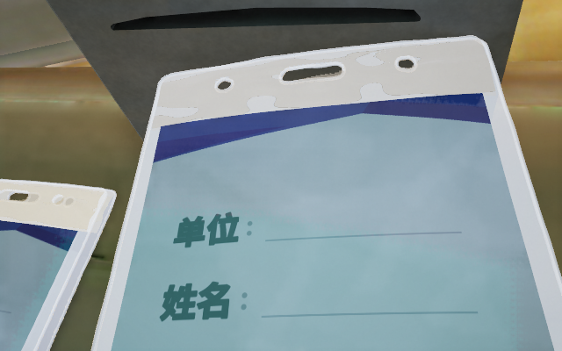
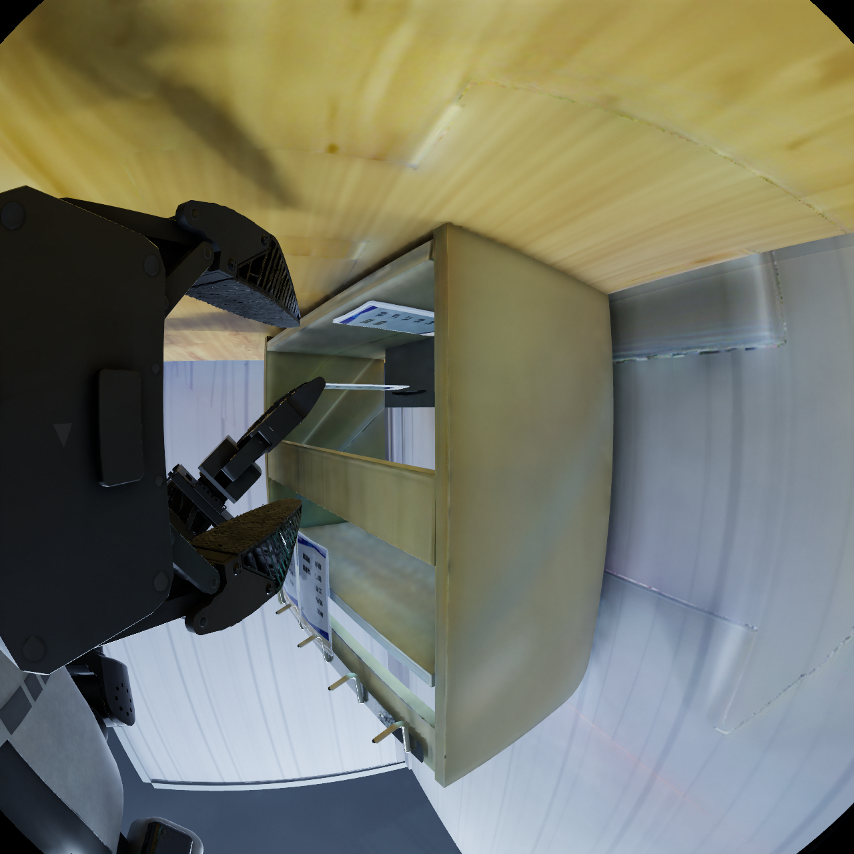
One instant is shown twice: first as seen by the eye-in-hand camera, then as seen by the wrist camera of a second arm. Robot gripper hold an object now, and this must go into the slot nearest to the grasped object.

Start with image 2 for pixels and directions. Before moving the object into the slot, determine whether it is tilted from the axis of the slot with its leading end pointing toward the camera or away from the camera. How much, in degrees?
9 deg toward
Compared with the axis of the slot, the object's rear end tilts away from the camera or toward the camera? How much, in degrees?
9 deg away
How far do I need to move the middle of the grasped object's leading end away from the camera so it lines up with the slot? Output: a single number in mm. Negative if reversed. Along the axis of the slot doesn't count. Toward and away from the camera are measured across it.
-15.1
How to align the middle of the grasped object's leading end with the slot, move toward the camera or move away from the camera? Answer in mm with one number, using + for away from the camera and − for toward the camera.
-15.1
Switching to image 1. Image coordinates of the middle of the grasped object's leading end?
(312, 54)
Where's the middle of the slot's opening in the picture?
(249, 17)
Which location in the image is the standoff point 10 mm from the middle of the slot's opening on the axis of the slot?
(239, 46)
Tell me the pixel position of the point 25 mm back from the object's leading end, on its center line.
(312, 140)
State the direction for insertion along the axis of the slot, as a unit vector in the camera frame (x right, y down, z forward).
[0.19, -0.83, 0.53]
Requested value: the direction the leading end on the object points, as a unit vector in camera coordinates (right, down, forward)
[0.03, -0.83, 0.56]
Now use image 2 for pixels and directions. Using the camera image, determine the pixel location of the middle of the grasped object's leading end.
(397, 388)
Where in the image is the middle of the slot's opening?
(408, 393)
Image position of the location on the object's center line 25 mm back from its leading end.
(379, 387)
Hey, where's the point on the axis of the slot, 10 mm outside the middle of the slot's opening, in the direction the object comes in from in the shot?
(401, 393)
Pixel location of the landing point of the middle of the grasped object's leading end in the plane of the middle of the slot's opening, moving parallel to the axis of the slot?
(401, 388)
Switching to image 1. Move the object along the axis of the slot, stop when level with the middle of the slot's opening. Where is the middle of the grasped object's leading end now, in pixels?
(316, 37)
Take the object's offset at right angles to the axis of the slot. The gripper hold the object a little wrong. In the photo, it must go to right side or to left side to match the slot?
Left side
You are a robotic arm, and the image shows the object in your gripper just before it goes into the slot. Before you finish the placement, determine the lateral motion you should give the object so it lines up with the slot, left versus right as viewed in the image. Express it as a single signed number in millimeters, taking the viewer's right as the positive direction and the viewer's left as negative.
-16.1 mm
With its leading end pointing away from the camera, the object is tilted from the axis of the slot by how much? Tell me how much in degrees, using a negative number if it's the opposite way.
4
